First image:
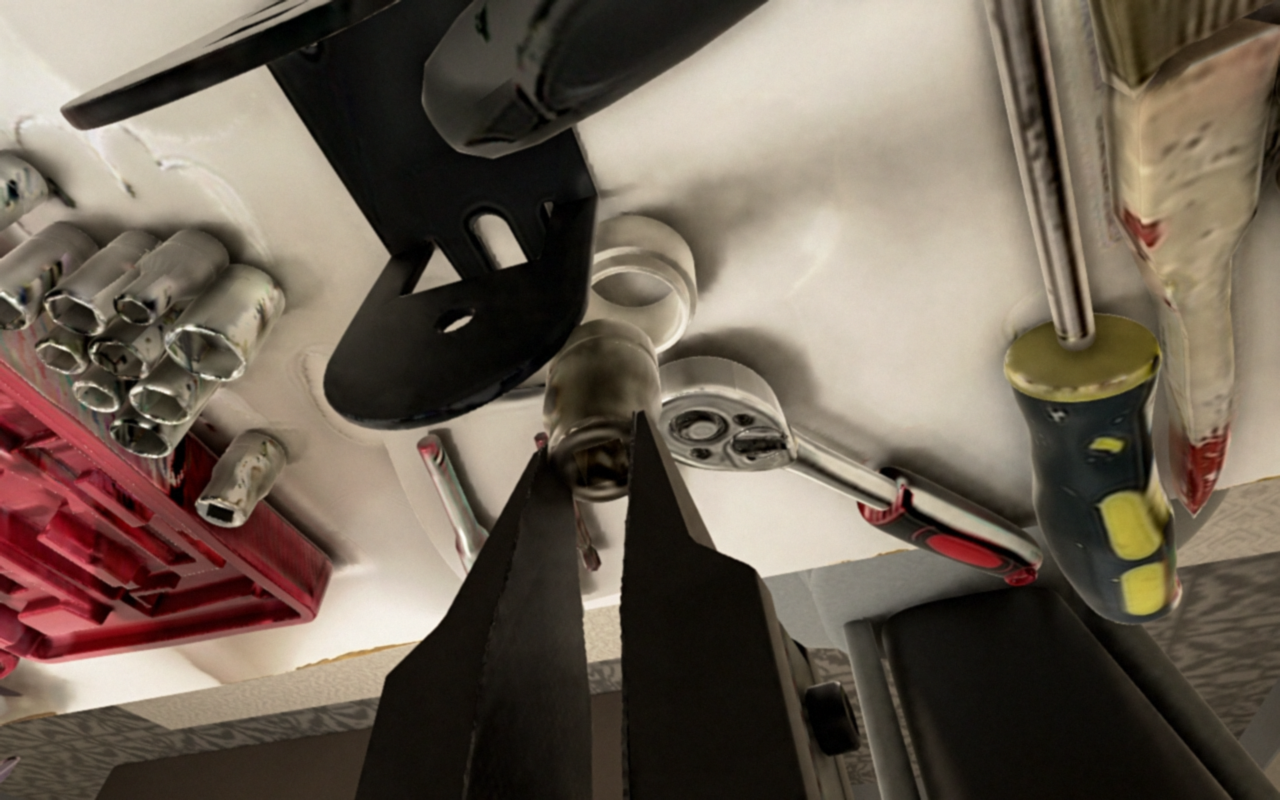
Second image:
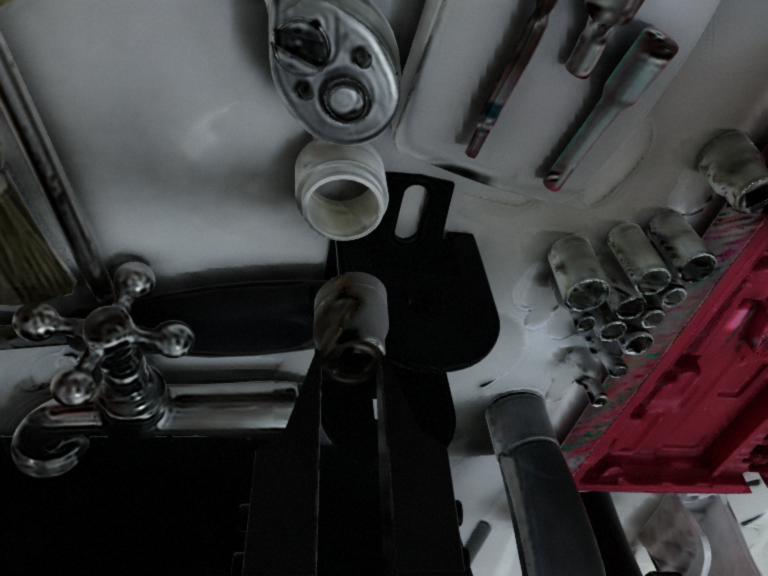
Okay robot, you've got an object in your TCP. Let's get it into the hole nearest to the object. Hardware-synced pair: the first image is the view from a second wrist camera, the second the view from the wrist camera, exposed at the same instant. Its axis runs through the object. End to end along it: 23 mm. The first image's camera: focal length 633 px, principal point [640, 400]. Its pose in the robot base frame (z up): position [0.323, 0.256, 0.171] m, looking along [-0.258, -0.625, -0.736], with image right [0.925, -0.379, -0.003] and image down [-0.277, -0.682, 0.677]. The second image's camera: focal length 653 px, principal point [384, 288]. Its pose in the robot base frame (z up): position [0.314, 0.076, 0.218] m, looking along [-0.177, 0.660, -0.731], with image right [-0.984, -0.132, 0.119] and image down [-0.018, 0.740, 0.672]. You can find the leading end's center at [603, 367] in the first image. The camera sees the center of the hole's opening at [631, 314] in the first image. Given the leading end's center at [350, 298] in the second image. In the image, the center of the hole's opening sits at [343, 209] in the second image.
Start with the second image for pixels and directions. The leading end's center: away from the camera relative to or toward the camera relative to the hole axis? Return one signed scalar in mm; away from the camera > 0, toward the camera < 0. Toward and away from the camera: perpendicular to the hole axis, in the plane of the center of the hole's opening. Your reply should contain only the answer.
9.5

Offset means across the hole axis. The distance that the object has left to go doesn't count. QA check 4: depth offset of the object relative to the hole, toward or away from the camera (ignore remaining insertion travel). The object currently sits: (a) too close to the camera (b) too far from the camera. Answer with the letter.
b

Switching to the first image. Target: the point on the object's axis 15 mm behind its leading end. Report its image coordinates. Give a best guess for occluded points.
[606, 431]

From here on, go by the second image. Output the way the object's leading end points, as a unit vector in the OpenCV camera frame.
[-0.05, -0.65, 0.76]

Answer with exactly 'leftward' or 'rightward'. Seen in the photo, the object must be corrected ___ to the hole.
rightward

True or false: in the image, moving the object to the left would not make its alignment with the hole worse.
False

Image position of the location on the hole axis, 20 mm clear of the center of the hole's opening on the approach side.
[348, 253]

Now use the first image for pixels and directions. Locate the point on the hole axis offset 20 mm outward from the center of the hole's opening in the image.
[630, 376]

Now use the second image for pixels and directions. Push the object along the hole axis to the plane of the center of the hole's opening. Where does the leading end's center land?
[342, 235]

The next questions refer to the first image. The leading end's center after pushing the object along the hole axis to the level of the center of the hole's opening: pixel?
[609, 278]

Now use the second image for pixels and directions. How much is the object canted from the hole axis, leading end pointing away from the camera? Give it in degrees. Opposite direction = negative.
2

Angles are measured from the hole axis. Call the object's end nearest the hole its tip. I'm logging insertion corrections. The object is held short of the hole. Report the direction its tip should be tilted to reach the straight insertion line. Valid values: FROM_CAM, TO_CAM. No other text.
TO_CAM

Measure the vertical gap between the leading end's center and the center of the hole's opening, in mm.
27.6

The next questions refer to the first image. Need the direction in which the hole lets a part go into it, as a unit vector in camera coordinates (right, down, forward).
[0.00, -0.68, 0.74]

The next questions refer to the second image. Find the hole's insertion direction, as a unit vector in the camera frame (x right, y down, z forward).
[-0.12, -0.67, 0.73]

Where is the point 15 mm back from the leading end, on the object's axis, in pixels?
[350, 337]
